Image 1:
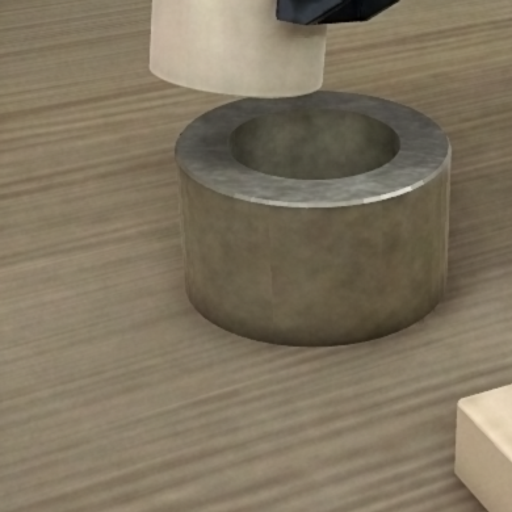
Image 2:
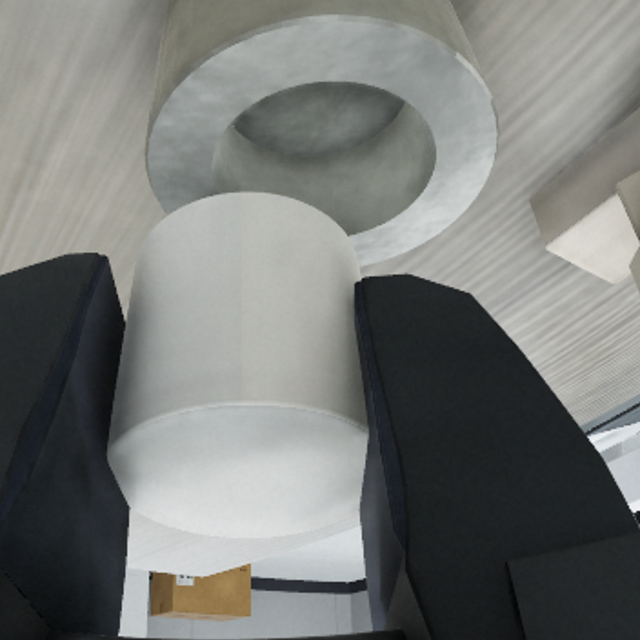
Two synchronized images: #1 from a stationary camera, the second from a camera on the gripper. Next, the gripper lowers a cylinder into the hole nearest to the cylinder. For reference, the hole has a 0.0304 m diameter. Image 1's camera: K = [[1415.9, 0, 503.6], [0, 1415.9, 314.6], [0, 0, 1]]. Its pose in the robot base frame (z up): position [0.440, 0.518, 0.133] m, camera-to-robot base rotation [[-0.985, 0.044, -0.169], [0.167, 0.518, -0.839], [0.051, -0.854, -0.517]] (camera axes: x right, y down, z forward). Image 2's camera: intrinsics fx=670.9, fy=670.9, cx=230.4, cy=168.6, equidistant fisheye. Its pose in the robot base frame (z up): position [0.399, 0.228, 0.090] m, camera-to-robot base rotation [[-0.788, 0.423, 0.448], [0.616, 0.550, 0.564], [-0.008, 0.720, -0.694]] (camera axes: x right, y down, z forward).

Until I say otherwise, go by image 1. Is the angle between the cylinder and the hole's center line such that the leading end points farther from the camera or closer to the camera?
Closer

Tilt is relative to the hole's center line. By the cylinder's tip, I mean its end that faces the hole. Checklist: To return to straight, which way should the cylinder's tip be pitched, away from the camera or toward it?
The tip should be pitched 9° away from the camera.

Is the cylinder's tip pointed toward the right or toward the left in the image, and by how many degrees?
Toward the left, 6°

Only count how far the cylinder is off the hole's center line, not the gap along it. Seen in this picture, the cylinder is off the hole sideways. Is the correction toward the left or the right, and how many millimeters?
Toward the right, 13.0 mm

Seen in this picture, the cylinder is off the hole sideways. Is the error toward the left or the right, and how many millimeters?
Toward the left, 13.0 mm
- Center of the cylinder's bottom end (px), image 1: (236,76)
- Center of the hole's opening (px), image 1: (314,142)
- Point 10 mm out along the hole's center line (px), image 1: (313,89)
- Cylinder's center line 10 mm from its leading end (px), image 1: (240,18)
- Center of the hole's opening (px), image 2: (325,170)
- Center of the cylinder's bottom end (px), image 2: (247,279)
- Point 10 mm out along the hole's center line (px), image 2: (332,227)
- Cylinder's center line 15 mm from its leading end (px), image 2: (247,370)
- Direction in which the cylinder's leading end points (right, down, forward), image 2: [0.01, -0.58, 0.81]
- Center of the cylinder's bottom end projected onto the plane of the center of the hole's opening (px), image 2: (246,206)
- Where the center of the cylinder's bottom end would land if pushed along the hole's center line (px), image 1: (240,142)

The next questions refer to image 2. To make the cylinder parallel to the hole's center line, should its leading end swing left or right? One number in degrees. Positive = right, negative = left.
+1
